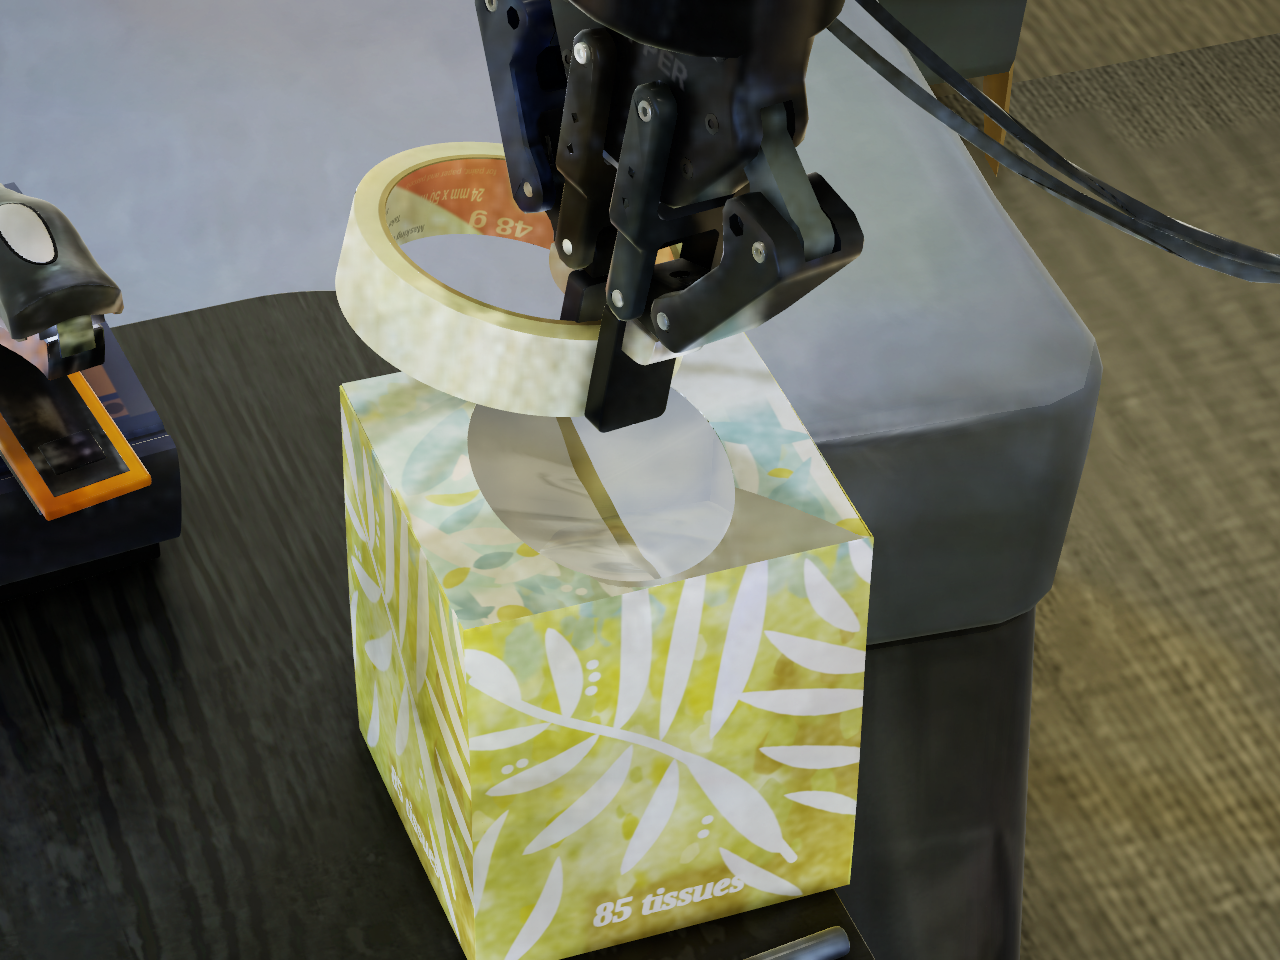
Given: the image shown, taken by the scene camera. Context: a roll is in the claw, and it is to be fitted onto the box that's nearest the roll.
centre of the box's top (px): (600, 457)
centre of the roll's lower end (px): (509, 314)
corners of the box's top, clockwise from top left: (341, 379), (724, 301), (873, 539), (461, 632)
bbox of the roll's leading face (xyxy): [334, 218, 681, 418]
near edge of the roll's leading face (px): (512, 414)
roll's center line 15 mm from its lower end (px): (522, 267)
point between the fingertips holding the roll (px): (608, 399)
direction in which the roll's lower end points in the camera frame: [-0.24, 0.80, 0.55]
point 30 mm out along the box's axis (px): (599, 367)
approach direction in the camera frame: [0.00, 0.78, 0.62]
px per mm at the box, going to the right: 3.7
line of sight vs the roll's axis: 59°
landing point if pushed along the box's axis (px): (513, 428)
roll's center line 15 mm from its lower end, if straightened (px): (508, 268)
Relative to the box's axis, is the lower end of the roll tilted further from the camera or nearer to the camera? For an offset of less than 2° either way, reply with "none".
nearer
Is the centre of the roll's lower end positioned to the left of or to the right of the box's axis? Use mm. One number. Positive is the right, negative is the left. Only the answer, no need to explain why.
-23
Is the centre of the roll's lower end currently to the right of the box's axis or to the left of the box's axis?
left
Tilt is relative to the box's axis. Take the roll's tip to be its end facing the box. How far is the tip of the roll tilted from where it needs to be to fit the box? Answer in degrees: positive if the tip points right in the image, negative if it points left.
-14°
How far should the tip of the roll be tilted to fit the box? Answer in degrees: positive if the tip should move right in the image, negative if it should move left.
+14°
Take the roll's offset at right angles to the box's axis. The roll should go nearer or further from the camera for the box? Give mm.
Nearer, 13 mm.
